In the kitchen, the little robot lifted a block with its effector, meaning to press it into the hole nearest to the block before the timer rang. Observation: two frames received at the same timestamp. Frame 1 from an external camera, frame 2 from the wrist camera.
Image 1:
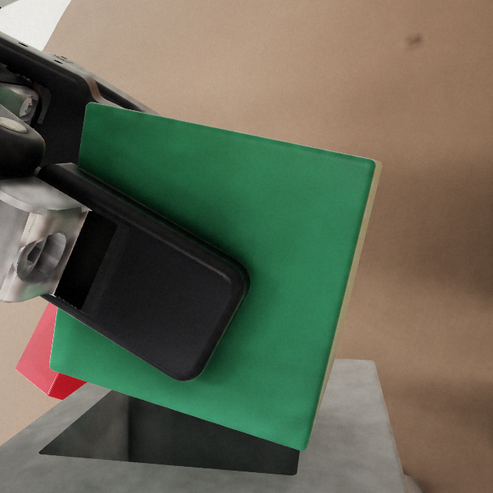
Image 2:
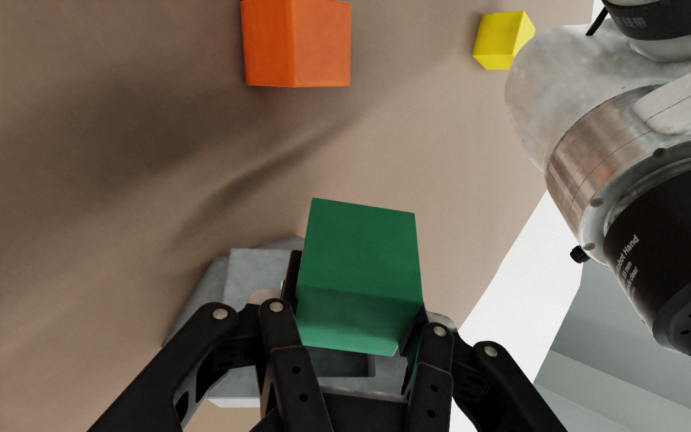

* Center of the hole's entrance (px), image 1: (194, 414)
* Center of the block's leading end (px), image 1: (212, 363)
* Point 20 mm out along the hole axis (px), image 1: (194, 329)
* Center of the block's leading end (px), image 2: (344, 305)
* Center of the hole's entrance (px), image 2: (325, 325)
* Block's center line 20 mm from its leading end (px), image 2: (351, 282)
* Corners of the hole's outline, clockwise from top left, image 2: (280, 280), (370, 281), (375, 377), (273, 377)
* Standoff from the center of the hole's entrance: 15.0 mm
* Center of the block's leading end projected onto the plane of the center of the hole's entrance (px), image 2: (342, 314)
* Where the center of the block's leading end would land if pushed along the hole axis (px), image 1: (211, 432)
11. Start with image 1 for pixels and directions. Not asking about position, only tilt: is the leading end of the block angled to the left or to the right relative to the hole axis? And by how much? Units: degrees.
10° left
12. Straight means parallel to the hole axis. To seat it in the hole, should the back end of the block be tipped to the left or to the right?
left
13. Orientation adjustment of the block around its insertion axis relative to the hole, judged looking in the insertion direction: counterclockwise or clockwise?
counterclockwise
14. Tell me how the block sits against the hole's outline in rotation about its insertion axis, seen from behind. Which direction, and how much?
Clockwise, 5 degrees
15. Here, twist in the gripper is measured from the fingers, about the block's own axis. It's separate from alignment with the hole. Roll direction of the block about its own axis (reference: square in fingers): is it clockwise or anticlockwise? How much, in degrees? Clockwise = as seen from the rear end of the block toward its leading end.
0°
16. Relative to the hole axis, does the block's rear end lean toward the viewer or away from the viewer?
Toward
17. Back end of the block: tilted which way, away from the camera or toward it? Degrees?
Toward the camera, 7°
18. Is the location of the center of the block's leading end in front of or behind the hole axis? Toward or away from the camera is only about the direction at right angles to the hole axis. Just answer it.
In front
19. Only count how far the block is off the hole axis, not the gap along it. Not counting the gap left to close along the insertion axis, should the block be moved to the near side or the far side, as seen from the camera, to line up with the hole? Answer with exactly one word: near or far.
far
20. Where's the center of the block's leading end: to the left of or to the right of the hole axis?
Right
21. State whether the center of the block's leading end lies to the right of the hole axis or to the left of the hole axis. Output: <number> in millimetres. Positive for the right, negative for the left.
3.9
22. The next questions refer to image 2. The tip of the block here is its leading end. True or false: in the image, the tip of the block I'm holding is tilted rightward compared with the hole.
False
